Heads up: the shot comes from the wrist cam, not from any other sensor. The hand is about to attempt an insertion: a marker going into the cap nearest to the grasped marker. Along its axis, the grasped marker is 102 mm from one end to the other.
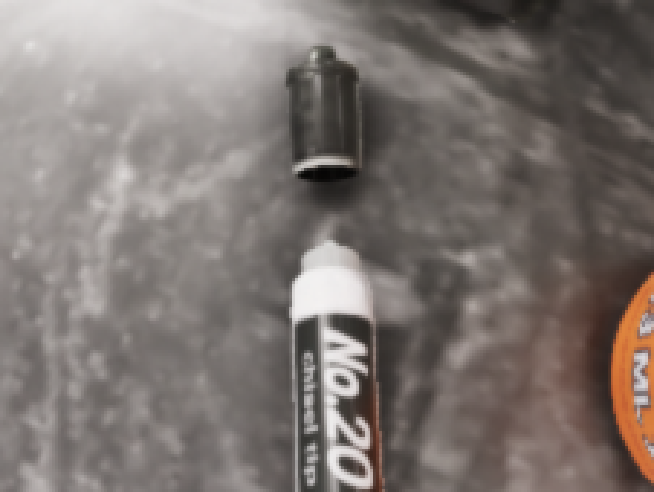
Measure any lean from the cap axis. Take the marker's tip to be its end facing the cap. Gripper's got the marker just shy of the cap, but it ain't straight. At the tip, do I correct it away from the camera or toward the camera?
Toward
